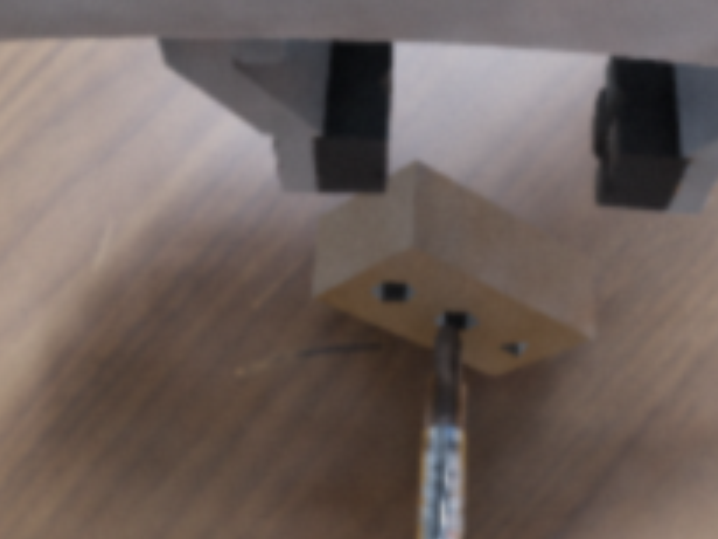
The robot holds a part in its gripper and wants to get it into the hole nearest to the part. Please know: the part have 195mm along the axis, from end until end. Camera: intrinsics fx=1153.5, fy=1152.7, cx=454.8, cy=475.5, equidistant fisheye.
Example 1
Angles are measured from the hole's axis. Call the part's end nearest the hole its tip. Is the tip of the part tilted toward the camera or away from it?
away
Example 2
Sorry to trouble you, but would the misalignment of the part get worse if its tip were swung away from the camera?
Yes
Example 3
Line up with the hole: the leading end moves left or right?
Right
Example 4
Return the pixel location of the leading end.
x=448, y=325
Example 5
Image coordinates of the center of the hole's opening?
x=456, y=321
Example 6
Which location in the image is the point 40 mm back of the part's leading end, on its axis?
x=442, y=509
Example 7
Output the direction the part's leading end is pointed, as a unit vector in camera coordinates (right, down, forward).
[0.03, -0.92, 0.39]
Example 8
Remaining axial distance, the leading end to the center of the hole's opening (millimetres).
1.8 mm
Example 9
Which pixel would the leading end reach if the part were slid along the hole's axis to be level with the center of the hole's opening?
x=449, y=317
